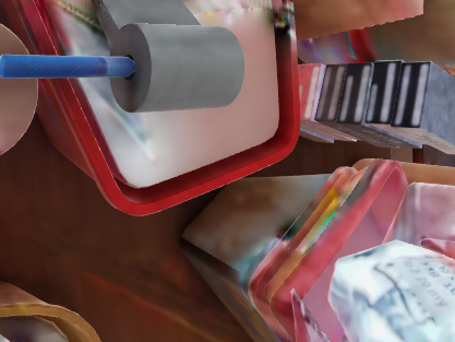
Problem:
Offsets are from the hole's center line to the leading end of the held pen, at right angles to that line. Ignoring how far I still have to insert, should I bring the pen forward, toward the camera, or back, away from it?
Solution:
I should bring it back.
